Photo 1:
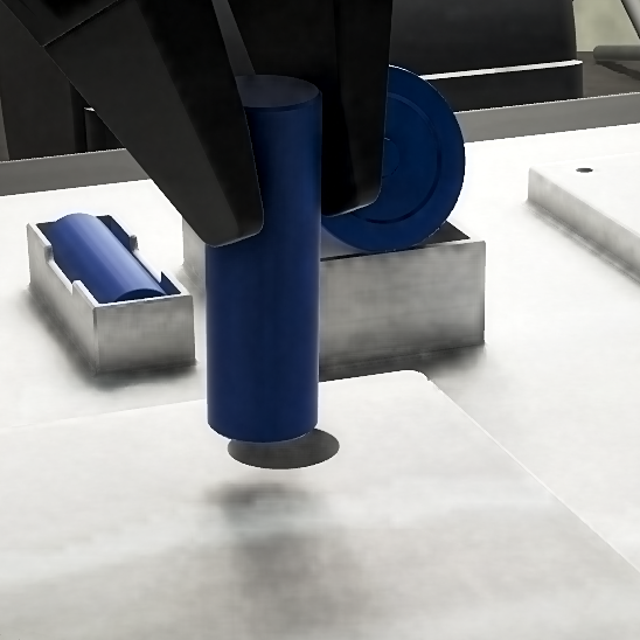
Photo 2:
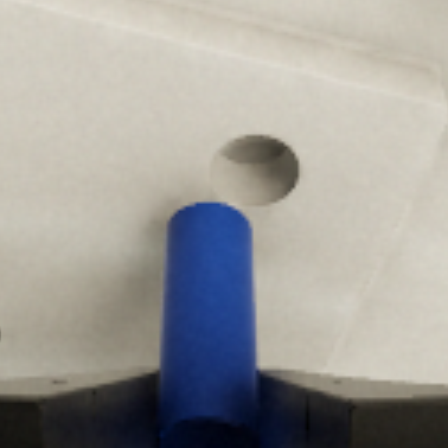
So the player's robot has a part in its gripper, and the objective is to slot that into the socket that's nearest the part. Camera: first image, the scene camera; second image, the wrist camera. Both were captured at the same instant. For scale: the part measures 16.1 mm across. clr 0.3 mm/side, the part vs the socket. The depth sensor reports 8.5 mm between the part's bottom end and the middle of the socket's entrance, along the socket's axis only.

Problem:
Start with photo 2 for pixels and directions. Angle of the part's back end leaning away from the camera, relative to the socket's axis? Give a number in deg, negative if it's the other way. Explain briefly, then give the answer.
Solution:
If it were straight, the part would be seen about 40° from end-on
It's seen about 43° from end-on
Its back end leans 43 - 40 = 3° farther from the camera, so its leading end points closer to the camera
Final answer: 3
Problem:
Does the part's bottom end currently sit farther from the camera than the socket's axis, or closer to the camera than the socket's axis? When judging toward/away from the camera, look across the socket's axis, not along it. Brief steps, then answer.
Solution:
Photo 2: leading end at (208, 232), socket at (254, 172)
Photo 1: leading end at (262, 421), socket at (283, 446)
Let g be the gap along the axis, d the offset away from photo 2's camera, and s the offset to the right in photo 2
s ≈ -8.8 mm
In photo 2 it looks 10.6 mm out along the axis: 0.6 g + 0.8 d + 0.03 s = 10.6
In photo 1 it looks 3.6 mm out along the axis: 0.92 g - 0.32 d + 0.23 s = 3.6
Solving: g = 8.6 mm, d = 7.1 mm
Final answer: farther
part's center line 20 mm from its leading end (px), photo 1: (262, 292)
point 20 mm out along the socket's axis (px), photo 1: (280, 320)
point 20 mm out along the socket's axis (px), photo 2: (258, 242)
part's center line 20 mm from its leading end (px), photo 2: (208, 311)
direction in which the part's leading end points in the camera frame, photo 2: [-0.01, -0.52, 0.86]
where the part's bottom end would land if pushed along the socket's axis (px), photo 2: (208, 203)
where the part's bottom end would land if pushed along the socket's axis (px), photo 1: (264, 475)
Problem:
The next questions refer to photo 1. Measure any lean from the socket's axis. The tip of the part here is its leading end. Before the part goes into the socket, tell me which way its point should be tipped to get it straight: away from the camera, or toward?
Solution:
Toward
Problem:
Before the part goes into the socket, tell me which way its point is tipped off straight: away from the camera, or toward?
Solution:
Away
